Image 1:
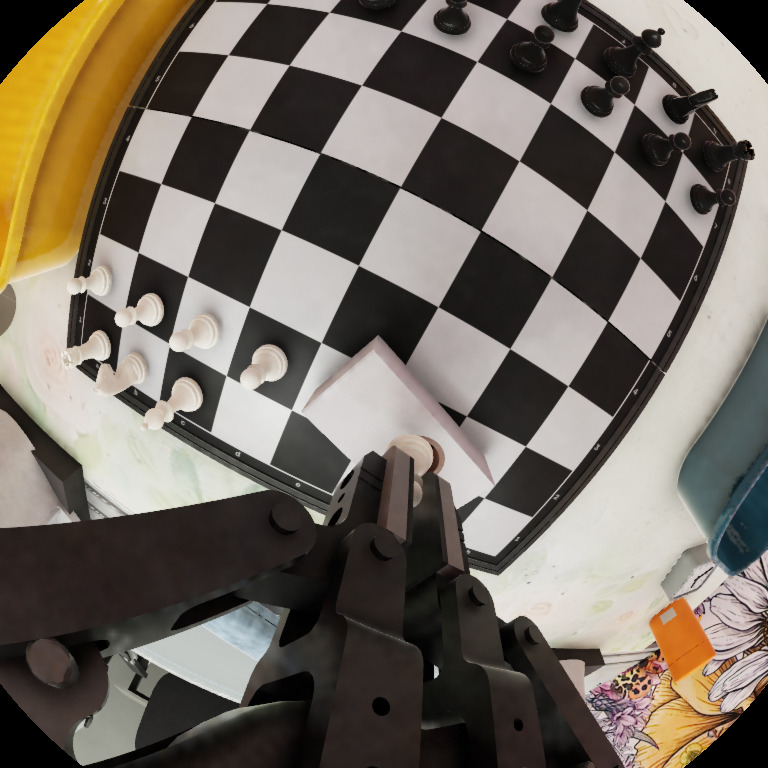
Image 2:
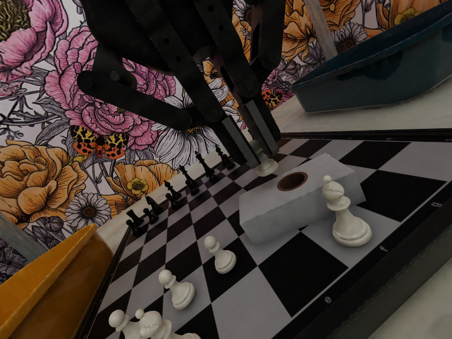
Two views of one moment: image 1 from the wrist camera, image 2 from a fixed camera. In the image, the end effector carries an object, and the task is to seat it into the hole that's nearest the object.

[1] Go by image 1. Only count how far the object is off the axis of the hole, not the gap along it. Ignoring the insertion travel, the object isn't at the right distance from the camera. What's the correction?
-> Move it farther from the camera.
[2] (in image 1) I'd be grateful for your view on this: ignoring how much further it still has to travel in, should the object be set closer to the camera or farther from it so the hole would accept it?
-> farther
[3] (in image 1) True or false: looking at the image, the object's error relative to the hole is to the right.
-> False
